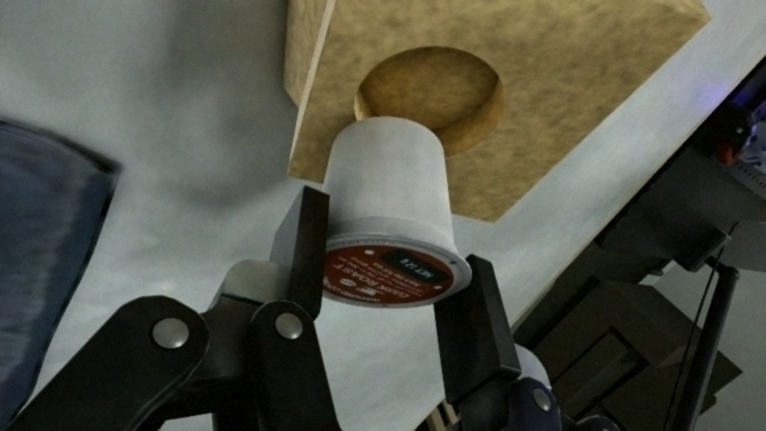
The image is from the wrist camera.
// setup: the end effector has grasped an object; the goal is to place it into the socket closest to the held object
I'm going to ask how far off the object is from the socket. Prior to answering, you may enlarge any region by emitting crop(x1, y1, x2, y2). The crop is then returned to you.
crop(270, 0, 700, 430)
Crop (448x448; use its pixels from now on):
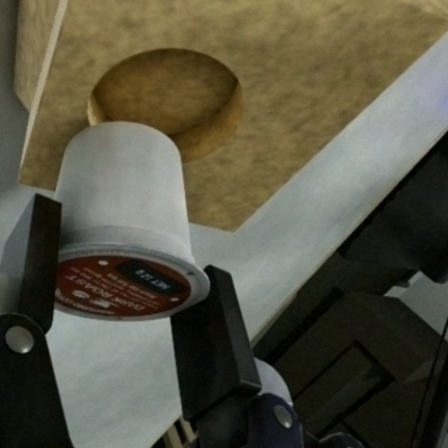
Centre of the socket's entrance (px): (165,115)
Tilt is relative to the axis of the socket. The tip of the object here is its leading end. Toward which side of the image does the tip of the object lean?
Right
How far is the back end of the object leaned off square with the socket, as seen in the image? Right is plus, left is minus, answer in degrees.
-2°
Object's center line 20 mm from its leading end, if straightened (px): (121,211)
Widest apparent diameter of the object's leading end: 117 px
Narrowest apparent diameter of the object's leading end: 74 px
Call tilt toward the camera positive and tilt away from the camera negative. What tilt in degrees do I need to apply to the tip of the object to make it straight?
-2°
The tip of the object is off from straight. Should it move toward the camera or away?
away
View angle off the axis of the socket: 43°
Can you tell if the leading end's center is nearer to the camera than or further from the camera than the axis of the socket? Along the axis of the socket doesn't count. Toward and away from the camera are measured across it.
Further
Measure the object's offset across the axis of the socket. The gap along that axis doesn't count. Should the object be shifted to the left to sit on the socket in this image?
No
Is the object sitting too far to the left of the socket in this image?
Yes
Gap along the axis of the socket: 2 mm
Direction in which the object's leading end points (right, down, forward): [0.05, -0.85, 0.52]
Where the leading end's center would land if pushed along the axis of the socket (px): (122,156)
